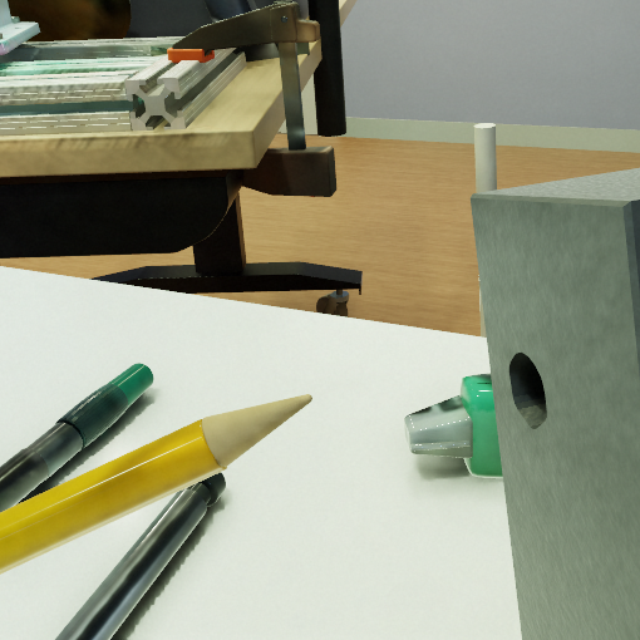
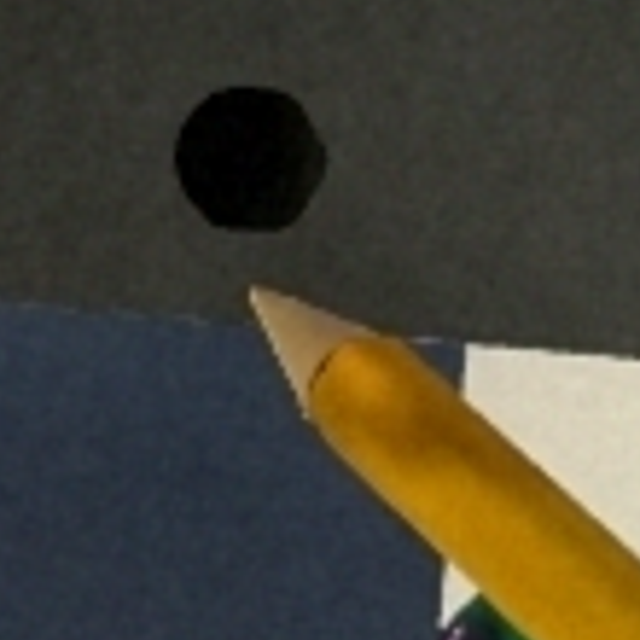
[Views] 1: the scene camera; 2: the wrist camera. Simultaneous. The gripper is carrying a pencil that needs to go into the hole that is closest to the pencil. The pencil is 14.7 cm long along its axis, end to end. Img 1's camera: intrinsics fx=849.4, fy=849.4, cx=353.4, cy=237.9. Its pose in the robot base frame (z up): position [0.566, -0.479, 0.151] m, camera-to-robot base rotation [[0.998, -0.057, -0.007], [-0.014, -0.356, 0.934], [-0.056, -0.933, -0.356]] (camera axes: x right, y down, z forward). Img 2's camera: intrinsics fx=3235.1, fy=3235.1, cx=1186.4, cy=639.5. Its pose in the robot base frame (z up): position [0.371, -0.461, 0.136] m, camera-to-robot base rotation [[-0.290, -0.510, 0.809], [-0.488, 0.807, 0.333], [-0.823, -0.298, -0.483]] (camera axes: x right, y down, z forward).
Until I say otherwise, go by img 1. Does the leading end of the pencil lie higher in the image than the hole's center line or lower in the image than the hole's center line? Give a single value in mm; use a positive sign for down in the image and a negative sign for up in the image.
-5.1
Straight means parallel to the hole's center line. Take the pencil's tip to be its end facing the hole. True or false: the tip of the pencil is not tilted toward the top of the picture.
False
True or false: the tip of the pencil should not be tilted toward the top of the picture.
True
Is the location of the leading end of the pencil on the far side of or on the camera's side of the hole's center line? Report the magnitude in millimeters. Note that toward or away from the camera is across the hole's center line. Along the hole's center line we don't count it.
Far side, 3.5 mm
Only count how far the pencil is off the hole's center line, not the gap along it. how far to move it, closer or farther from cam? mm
closer, 3.5 mm
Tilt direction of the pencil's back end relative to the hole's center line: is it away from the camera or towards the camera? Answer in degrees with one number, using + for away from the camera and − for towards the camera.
+19
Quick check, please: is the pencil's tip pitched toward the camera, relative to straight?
Yes
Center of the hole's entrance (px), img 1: [527, 390]
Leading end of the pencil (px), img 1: [312, 396]
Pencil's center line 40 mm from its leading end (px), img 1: [32, 528]
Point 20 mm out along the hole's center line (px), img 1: [383, 422]
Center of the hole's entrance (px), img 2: [251, 160]
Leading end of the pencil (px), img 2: [255, 291]
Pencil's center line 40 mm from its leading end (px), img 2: [587, 602]
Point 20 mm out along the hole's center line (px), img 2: [303, 201]
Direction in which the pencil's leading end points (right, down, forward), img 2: [-0.62, -0.48, 0.62]
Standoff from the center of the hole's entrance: 27.6 mm
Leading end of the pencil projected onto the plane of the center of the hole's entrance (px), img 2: [188, 224]
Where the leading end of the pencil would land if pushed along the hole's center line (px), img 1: [507, 355]
